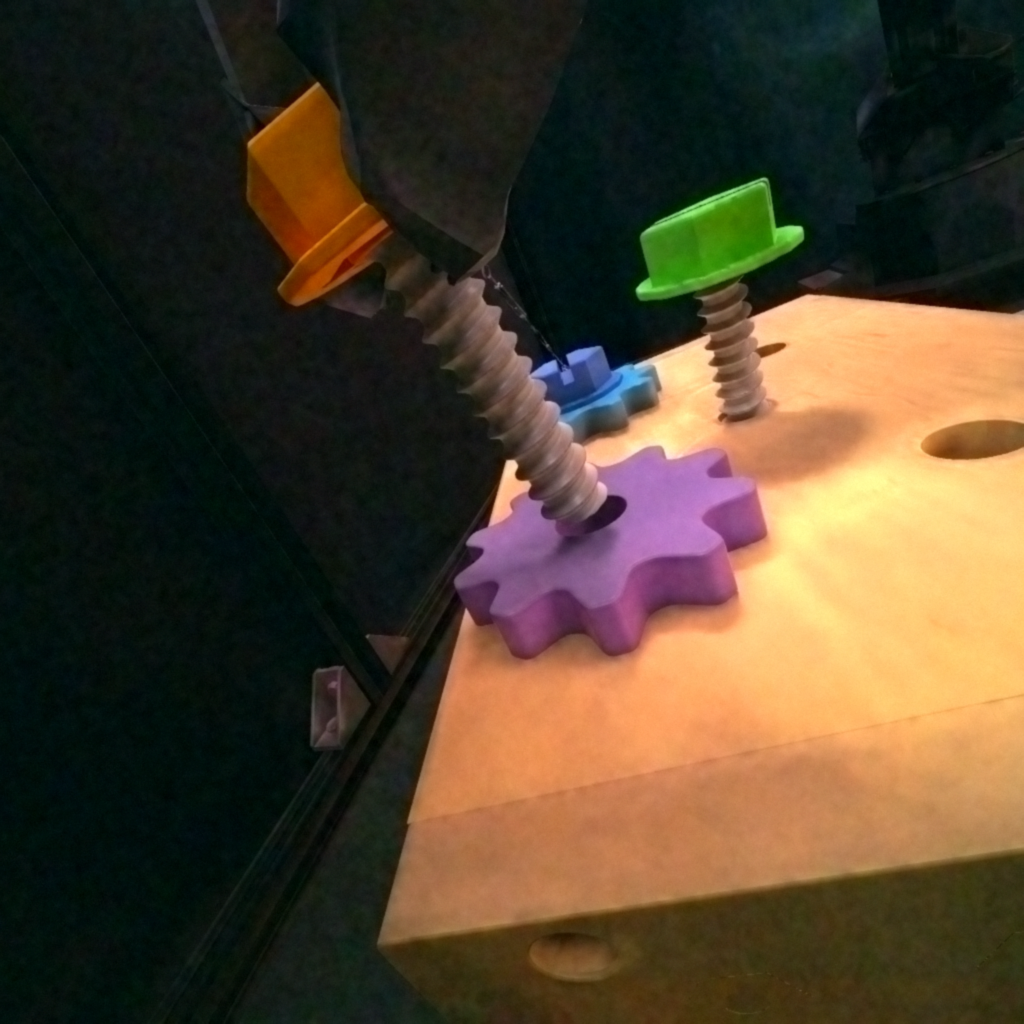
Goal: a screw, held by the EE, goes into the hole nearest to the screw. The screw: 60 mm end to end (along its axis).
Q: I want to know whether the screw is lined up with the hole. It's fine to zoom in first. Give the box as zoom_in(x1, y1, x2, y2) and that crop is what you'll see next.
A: zoom_in(290, 200, 740, 650)
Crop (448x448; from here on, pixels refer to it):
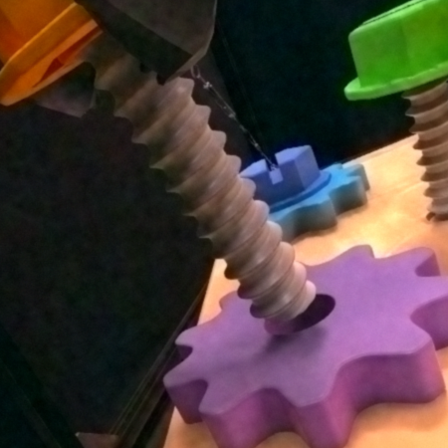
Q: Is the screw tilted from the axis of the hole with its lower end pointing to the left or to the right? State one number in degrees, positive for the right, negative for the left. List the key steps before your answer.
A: Lower end at (287, 303)
30 mm back along its center line: (186, 144)
If it were straight, that would be at (214, 126)
The difference has a component of 32.8 px to the left
At about 7.07 px/mm, that's 32.8 / 7.07 = 4.6 mm
Its upper end leans asin(4.6 / 30) = 9° that way, so its lower end points to the right
Answer: +9
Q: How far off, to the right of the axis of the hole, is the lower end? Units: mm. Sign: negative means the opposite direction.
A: -1.1
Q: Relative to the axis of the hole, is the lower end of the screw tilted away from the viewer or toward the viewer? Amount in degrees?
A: Away, 5 degrees
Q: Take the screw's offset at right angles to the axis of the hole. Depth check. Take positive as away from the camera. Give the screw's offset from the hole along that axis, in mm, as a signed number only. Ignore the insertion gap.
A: -5.6
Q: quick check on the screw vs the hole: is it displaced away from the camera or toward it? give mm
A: toward the camera, 5.6 mm
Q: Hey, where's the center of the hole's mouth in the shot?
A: (298, 312)
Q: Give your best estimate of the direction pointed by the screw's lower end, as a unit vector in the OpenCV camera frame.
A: [0.53, 0.74, 0.42]
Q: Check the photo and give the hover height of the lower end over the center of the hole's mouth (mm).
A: 4.9 mm
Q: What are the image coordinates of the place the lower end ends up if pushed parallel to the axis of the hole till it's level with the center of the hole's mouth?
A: (297, 328)
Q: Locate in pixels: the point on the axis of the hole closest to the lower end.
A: (288, 289)
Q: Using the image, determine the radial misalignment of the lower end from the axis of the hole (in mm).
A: 5.7 mm
